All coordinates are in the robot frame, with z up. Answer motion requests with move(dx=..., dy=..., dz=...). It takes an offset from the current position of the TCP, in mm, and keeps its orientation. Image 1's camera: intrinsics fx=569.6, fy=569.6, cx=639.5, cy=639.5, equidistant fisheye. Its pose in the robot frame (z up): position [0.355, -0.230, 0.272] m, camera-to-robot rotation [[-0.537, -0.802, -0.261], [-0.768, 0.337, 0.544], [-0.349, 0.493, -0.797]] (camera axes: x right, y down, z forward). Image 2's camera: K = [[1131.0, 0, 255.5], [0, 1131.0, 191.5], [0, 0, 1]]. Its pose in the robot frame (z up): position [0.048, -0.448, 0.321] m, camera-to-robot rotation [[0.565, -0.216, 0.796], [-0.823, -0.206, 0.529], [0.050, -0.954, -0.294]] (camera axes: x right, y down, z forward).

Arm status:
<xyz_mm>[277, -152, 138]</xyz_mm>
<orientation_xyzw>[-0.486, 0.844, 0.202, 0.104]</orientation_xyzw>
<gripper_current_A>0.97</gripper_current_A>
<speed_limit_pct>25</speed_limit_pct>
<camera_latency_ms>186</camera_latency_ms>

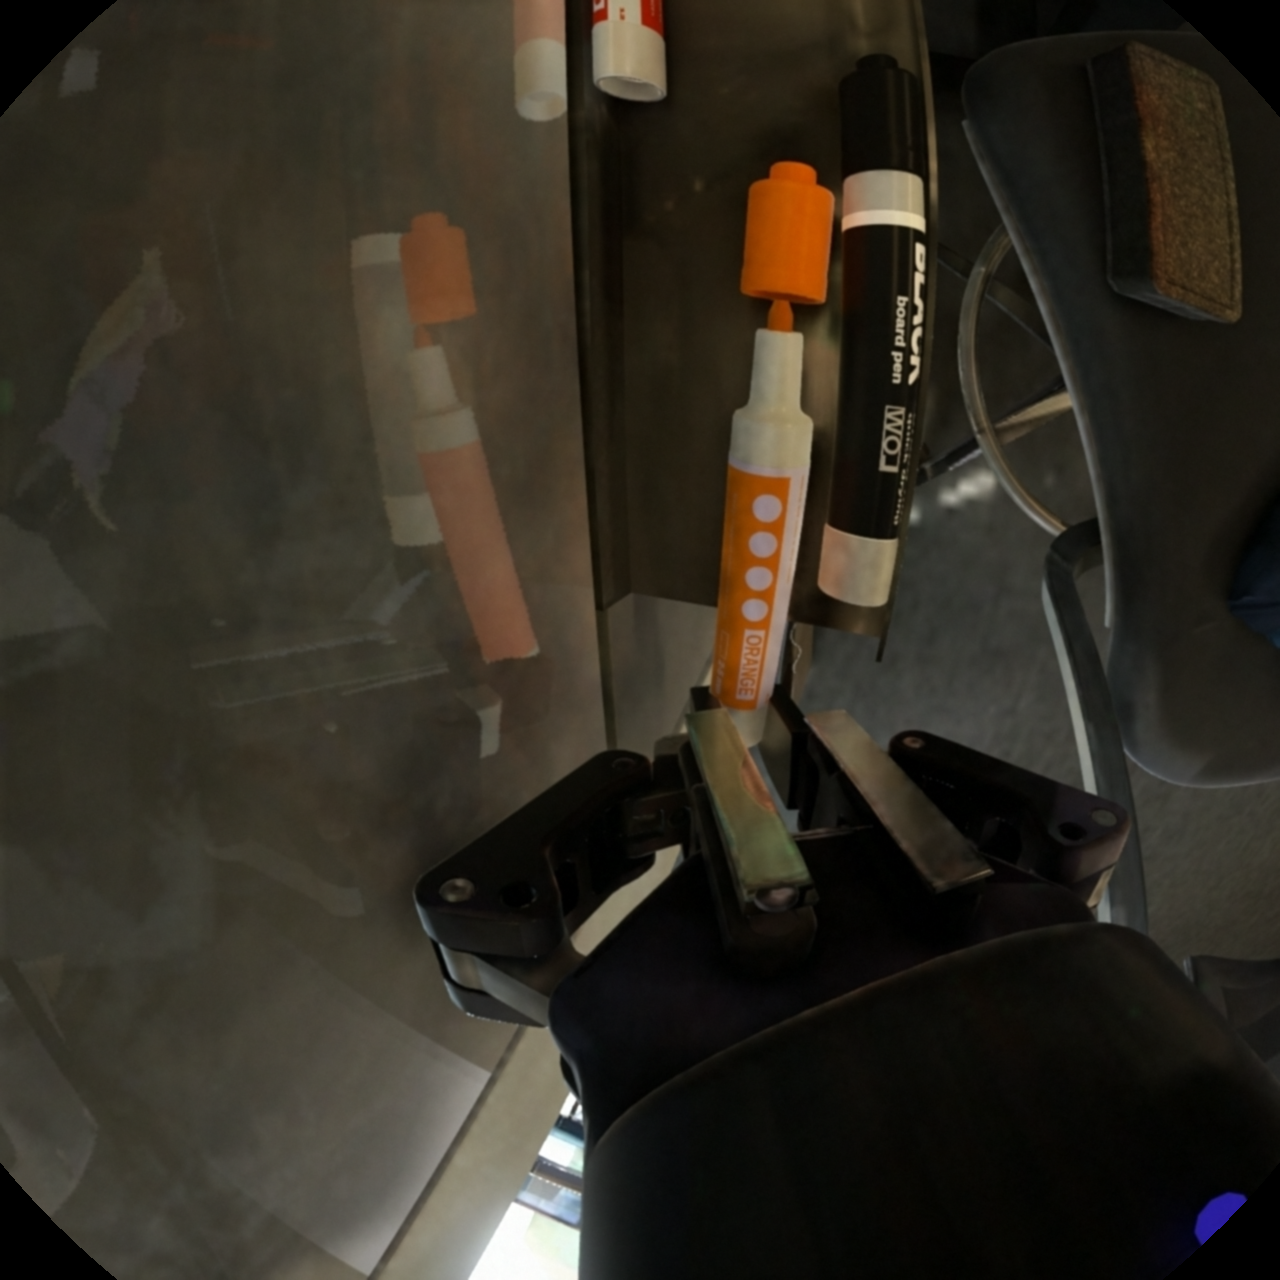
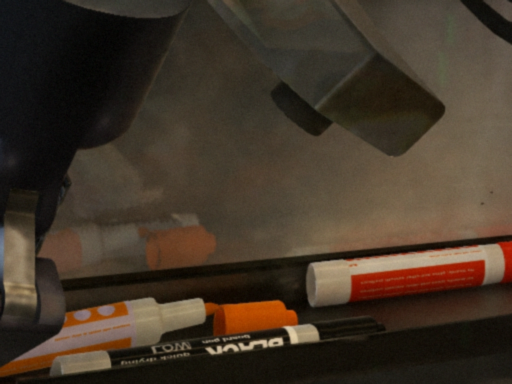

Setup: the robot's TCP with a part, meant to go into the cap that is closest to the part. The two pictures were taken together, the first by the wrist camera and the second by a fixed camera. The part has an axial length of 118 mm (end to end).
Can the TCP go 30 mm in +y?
move(dx=0, dy=30, dz=0)
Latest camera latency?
186 ms
